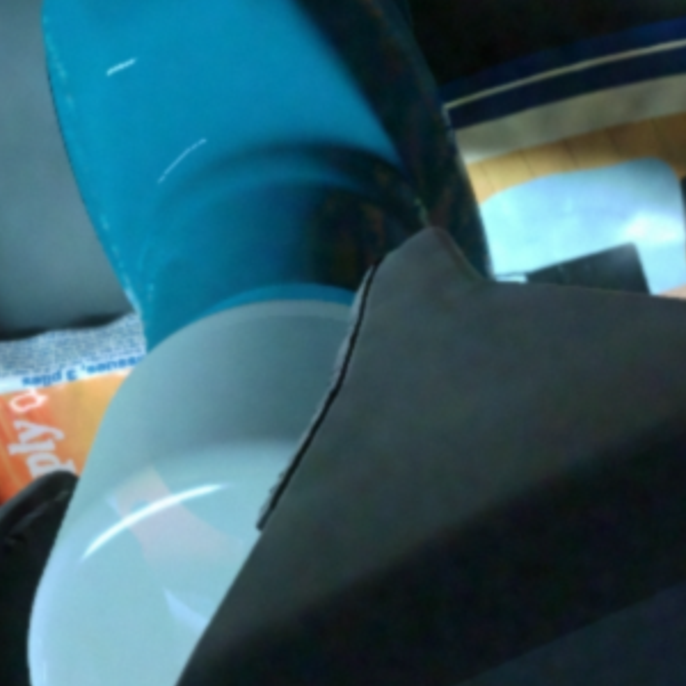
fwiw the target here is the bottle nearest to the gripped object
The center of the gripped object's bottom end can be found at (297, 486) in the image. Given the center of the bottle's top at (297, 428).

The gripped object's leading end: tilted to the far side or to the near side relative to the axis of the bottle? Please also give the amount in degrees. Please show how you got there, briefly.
Leading end at (297, 486)
10 mm back along its center line: (292, 552)
If it were straight, that would be at (301, 563)
The difference has a component of 11.5 px to the near side
At about 10.93 px/mm, that's 11.5 / 10.93 = 1.1 mm
Its tail end leans asin(1.1 / 10) = 6° that way, so its leading end points to the far side
=> far side, 6 degrees
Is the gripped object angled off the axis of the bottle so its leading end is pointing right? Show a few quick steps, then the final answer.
Leading end at (297, 486)
10 mm back along its center line: (292, 552)
If it were straight, that would be at (301, 563)
The difference has a component of 8.5 px left
At about 13.57 px/mm, that's 8.5 / 13.57 = 0.6 mm
Its tail end leans asin(0.6 / 10) = 3° that way, so its leading end points right
=> yes
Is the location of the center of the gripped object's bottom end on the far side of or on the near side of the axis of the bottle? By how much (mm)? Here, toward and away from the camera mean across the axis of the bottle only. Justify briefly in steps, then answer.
Leading end at (297, 486), bottle at (297, 428)
Gap along the axis ≈ 5.0 mm
Pushed straight on, it lands at (295, 452)
Its miss has a component of 23.2 px to the far side
Scale that way ≈ 10.23 px/mm
Offset = 23.2 / 10.23 = 2.3 mm
=> far side, 2.3 mm
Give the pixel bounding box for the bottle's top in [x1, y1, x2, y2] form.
[141, 290, 454, 554]
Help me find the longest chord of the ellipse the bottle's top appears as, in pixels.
313 px
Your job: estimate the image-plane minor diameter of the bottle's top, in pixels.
264 px
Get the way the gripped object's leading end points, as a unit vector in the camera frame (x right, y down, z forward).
[0.12, -0.37, 0.92]
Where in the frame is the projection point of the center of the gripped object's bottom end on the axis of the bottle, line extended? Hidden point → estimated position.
(299, 462)
